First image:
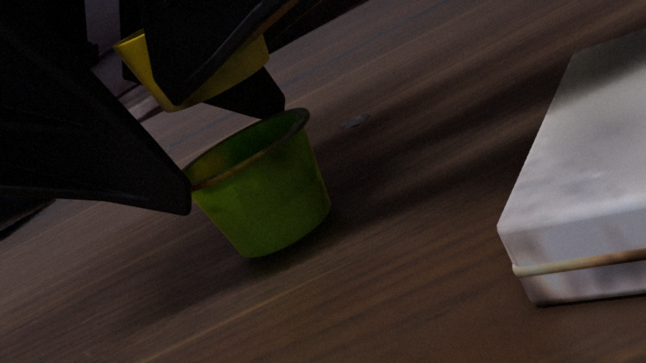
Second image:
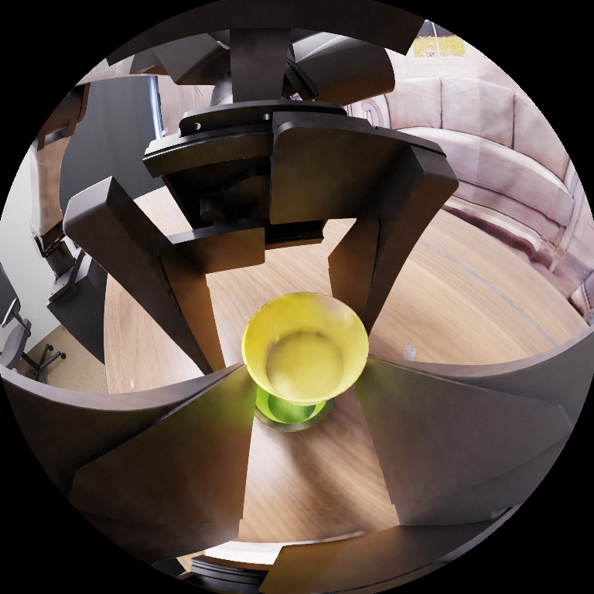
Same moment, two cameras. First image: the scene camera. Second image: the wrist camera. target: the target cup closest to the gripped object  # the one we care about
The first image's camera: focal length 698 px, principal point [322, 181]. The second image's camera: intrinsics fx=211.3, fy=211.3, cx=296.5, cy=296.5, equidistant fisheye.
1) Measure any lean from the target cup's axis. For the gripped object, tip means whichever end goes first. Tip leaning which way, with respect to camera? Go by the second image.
Away from the camera.

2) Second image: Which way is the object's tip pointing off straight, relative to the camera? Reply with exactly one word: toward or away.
away

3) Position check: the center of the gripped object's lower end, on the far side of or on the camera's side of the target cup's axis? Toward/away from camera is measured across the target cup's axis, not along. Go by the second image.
far side

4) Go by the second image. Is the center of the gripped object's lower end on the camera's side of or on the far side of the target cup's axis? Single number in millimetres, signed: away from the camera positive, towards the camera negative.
2
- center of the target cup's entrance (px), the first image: [238, 146]
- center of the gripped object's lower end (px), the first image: [217, 83]
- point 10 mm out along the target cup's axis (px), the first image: [224, 122]
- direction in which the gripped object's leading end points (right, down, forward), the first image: [0.43, 0.84, 0.34]
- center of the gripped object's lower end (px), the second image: [304, 365]
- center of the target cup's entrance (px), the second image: [290, 385]
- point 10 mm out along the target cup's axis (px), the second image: [289, 379]
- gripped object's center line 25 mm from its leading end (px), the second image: [305, 342]
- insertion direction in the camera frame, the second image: [0.01, 0.70, 0.72]
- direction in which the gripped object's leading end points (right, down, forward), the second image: [0.02, 0.66, 0.75]
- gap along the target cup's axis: 22 mm
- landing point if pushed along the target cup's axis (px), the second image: [304, 381]
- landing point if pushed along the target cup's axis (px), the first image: [247, 136]

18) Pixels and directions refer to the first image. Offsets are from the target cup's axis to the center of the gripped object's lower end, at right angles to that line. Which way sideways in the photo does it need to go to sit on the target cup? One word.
left

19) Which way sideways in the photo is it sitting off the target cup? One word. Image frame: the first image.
right
